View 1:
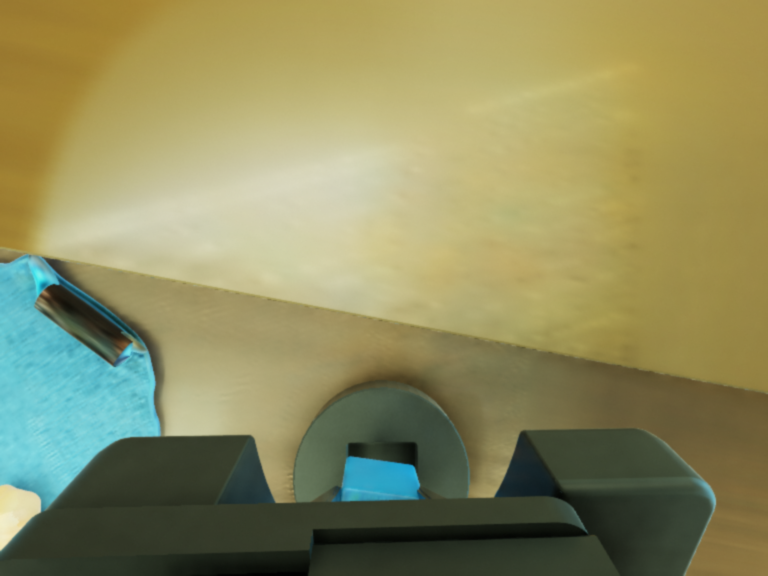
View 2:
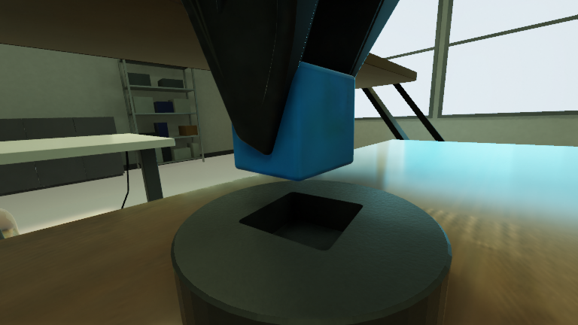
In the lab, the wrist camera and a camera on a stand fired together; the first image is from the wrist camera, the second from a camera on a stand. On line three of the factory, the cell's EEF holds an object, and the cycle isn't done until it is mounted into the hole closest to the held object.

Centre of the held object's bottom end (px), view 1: [376, 493]
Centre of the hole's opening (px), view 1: [381, 477]
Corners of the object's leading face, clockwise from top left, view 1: [346, 454], [415, 464], [405, 532], [336, 523]
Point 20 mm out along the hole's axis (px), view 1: [382, 499]
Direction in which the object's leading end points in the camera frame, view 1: [-0.04, 0.07, 1.00]
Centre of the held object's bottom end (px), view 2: [295, 166]
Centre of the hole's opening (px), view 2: [304, 212]
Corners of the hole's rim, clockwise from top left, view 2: [236, 221], [292, 191], [364, 204], [326, 252]
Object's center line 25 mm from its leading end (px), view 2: [292, 88]
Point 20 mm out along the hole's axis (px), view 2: [302, 158]
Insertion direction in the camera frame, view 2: [0.04, 0.98, 0.20]
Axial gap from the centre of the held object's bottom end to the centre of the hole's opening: 18 mm
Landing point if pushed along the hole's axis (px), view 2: [296, 214]
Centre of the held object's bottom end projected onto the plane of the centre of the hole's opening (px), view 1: [376, 474]

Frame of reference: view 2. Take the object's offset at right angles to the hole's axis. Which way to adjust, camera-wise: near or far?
Far.

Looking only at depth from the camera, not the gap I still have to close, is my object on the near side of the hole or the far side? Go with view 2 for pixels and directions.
It's on the near side.

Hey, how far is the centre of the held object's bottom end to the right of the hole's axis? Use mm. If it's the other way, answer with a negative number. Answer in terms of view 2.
-3

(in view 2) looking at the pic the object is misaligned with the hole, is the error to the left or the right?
to the left

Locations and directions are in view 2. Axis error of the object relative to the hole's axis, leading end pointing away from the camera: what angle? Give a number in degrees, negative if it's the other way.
-1

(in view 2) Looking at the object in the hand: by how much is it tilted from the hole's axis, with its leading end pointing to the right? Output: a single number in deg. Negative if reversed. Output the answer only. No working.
0

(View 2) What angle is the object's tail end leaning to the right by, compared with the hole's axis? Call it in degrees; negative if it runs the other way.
0

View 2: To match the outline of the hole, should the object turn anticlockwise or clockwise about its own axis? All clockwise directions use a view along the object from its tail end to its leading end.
Anticlockwise

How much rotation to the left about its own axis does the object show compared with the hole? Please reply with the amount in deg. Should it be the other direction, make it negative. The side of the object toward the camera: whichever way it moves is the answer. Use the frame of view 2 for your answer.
9

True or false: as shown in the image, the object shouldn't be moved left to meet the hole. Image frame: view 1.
True

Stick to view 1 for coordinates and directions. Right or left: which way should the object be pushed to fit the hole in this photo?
It should be pushed to the right.
